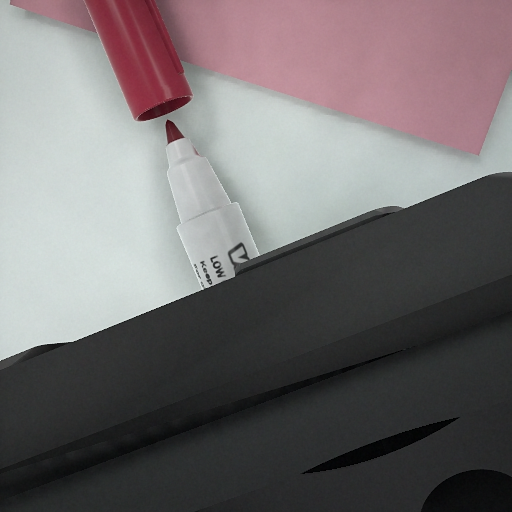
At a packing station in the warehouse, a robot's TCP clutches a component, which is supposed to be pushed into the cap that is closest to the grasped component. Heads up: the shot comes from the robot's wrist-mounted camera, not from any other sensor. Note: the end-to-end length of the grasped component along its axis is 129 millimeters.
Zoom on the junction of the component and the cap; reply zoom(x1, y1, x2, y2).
zoom(100, 50, 280, 230)
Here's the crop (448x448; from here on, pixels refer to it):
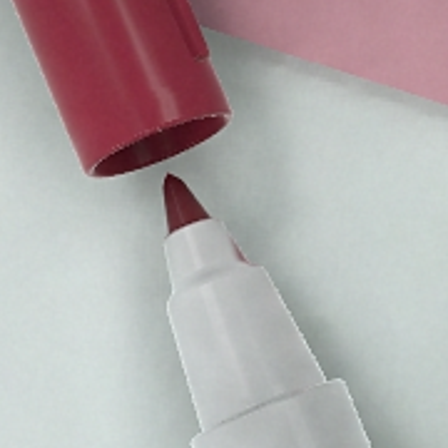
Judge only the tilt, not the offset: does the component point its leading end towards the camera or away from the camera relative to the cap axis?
away
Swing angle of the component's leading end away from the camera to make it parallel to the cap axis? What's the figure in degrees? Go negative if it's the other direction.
-6
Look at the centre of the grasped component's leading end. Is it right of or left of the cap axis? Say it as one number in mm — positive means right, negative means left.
0
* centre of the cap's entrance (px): [160, 146]
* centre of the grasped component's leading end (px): [167, 172]
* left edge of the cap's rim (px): [94, 173]
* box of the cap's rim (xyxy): [93, 116, 225, 175]
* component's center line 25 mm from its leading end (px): [265, 409]
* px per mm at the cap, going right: 10.3
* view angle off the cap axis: 79°
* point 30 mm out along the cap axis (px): [282, 430]
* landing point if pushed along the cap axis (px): [157, 148]
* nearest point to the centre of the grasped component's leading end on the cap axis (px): [170, 170]
